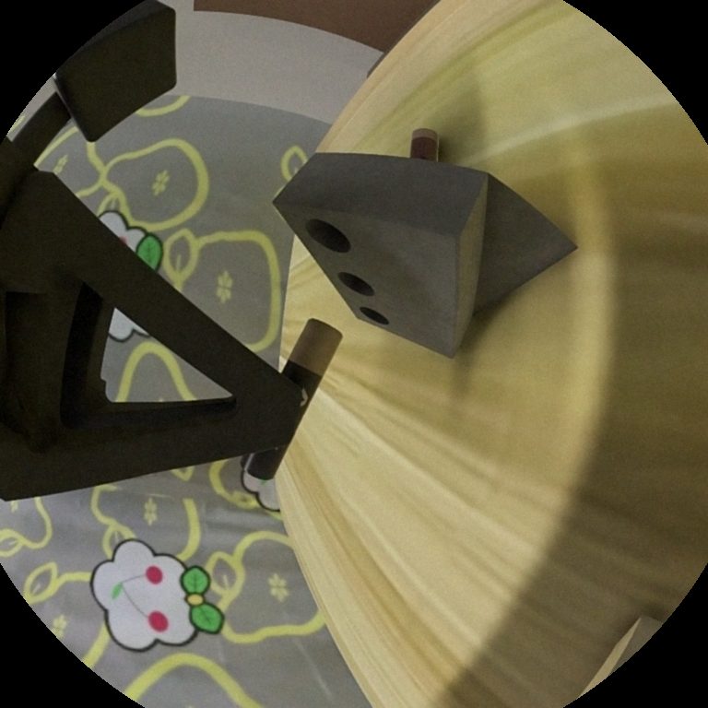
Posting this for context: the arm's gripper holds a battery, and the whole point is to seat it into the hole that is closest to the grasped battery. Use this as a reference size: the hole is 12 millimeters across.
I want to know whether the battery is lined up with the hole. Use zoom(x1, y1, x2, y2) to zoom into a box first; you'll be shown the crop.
zoom(240, 200, 460, 420)
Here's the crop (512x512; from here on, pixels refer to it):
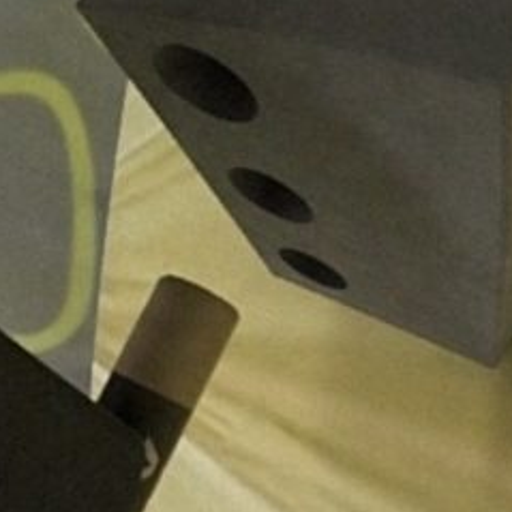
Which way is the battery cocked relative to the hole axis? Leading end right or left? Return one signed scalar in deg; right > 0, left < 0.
-2
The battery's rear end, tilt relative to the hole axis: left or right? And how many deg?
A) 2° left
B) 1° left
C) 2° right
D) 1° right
C
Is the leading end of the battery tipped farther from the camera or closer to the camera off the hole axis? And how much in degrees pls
0°
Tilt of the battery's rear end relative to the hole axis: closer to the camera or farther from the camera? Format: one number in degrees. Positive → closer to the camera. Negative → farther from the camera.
0
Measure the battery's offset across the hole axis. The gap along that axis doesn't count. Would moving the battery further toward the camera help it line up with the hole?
No
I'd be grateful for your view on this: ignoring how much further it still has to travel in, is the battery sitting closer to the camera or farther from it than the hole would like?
closer
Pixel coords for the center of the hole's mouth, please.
[270, 196]
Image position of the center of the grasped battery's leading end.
[202, 294]
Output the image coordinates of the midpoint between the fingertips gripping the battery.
[120, 490]
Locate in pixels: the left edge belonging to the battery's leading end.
[161, 273]
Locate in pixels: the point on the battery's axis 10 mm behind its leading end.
[161, 373]
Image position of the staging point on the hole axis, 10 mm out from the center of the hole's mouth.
[230, 264]
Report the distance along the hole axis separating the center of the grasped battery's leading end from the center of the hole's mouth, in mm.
15
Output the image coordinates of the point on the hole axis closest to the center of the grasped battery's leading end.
[208, 302]
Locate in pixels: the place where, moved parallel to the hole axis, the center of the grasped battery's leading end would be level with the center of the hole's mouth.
[266, 184]
